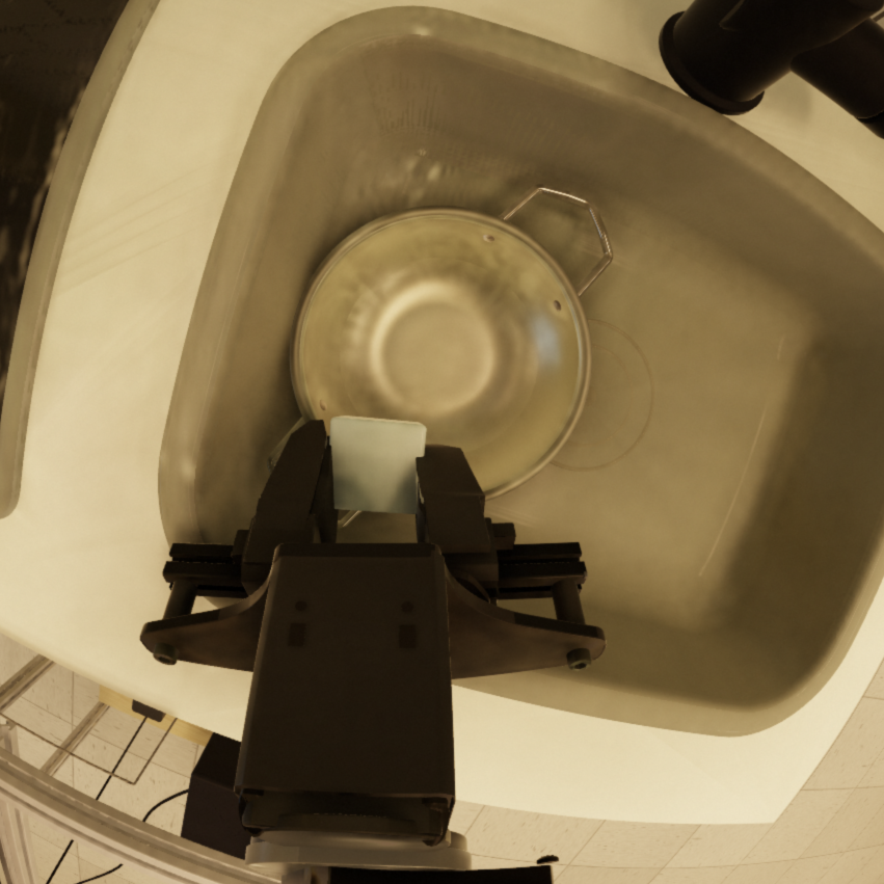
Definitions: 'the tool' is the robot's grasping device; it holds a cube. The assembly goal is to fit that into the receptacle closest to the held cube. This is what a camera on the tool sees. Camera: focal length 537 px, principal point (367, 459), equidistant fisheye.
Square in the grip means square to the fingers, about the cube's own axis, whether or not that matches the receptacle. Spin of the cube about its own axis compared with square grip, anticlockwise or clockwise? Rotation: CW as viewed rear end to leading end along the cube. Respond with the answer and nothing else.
Clockwise
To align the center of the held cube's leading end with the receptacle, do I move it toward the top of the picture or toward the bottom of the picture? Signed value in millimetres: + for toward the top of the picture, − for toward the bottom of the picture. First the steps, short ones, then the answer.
Leading end at (379, 456), receptacle at (442, 355)
Gap along the axis ≈ 10.4 mm
Pushed straight in, it lands at (381, 450)
Its miss has a component of 96.3 px toward the bottom of the picture
Scale that way ≈ 3.12 px/mm
Offset = 96.3 / 3.12 = 30.9 mm
=> 30.9
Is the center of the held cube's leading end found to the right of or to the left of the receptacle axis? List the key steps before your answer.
Leading end at (379, 456), receptacle at (442, 355)
Gap along the axis ≈ 10.4 mm
Pushed straight in, it lands at (381, 450)
Its miss has a component of 60.4 px to the left
Scale that way ≈ 3.13 px/mm
Offset = 60.4 / 3.13 = 19.3 mm
=> Left
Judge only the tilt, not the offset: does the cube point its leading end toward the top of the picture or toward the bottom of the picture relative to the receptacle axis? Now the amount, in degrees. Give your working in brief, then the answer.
Leading end at (379, 456)
20 mm back along its center line: (376, 465)
If it were straight, that would be at (375, 469)
The difference has a component of 4.7 px toward the top of the picture
At about 3.66 px/mm, that's 4.7 / 3.66 = 1.3 mm
Its rear end leans asin(1.3 / 20) = 4° that way, so its leading end points toward the bottom of the picture
=> 4 deg down
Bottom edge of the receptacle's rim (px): (439, 497)
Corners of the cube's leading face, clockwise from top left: (341, 415), (422, 420), (416, 497), (336, 491)
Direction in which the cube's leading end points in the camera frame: [0.06, -0.12, 0.99]
